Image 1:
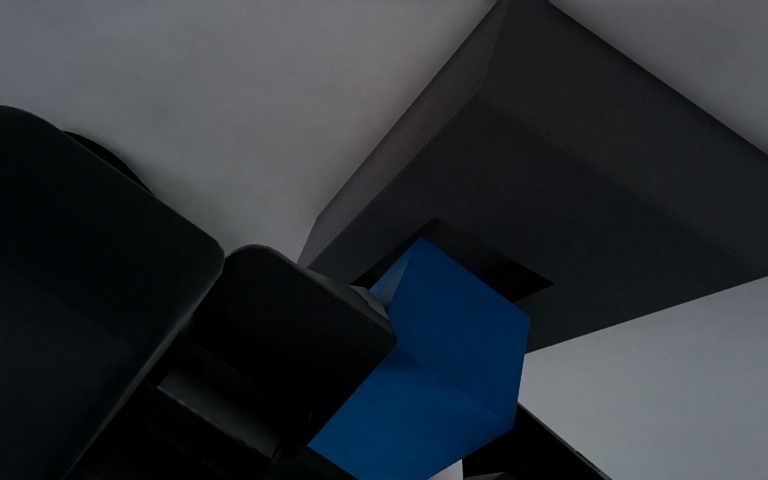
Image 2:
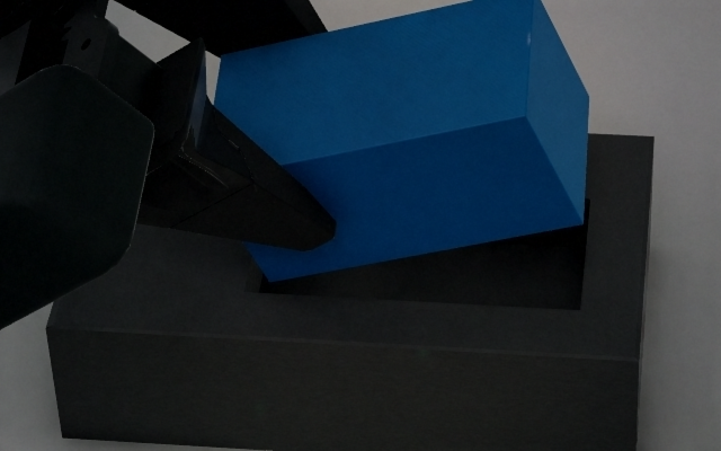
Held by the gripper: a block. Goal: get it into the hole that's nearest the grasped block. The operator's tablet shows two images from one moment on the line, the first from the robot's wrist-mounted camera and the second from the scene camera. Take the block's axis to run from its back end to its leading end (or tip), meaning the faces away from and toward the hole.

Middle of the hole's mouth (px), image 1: (426,292)
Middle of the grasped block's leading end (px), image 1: (400,344)
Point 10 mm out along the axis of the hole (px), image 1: (418,318)
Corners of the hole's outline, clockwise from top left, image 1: (331,299), (435,216), (555,283), (421,344)
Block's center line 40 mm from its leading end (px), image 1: (360,446)
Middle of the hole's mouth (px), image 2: (419,244)
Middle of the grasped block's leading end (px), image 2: (429,190)
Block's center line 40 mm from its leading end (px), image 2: (367,83)
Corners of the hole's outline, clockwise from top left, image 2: (268,182), (590,198), (580,310), (243,292)
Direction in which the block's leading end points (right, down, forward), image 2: [0.38, 0.61, 0.70]
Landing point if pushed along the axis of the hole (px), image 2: (431,251)
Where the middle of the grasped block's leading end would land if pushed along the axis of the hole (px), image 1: (416,292)

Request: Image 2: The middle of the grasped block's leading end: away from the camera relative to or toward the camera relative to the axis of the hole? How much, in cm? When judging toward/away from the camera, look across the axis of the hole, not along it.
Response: Toward, 0.27 cm

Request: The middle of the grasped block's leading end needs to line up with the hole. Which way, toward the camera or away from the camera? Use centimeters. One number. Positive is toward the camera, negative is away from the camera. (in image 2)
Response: -0.27

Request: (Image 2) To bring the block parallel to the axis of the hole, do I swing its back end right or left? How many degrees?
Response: Right, 20 degrees

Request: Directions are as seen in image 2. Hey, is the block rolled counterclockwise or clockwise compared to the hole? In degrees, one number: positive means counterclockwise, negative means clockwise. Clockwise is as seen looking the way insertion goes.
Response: 0

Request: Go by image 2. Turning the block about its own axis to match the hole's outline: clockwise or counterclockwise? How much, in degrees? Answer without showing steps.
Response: 0 degrees

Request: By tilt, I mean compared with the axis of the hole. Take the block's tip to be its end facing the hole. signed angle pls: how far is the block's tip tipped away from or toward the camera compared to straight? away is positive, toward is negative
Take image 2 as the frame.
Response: +8°

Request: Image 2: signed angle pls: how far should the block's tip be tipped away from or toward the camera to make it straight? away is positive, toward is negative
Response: -8°
